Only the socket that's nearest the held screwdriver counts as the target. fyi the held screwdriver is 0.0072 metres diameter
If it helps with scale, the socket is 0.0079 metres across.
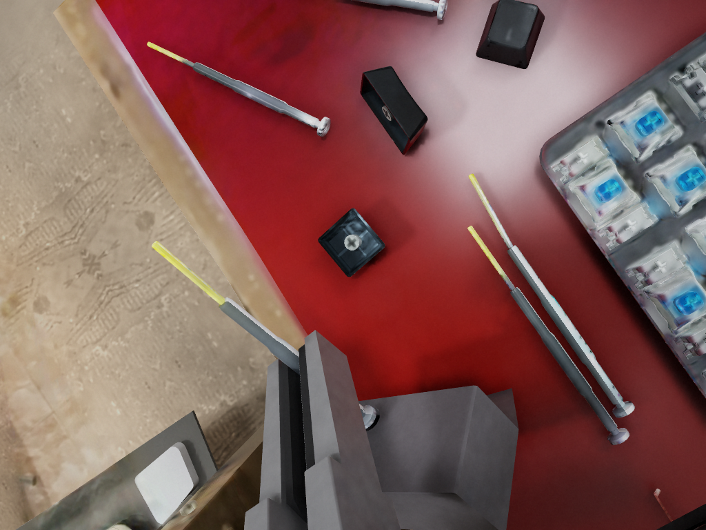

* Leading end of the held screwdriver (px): x=367, y=419
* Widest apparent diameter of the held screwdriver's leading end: 24 px
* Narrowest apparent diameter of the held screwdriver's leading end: 15 px
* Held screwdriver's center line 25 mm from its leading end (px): x=311, y=373
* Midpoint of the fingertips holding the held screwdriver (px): x=307, y=363
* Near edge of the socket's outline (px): x=376, y=424
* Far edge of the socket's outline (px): x=363, y=414
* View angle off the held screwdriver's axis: 52.2°
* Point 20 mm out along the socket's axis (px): x=327, y=383
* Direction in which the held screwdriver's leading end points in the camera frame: [0.64, 0.63, 0.44]
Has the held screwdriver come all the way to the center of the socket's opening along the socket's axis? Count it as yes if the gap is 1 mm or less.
No
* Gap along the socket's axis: 0.0027 m
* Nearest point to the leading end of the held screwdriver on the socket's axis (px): x=364, y=414
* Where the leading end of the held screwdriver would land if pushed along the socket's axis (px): x=373, y=423
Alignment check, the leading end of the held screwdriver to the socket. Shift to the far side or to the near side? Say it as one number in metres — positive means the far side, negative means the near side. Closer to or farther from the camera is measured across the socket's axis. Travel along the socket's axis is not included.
0.0027
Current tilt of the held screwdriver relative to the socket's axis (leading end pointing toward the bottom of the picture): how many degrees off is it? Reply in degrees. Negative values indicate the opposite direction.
-1.1
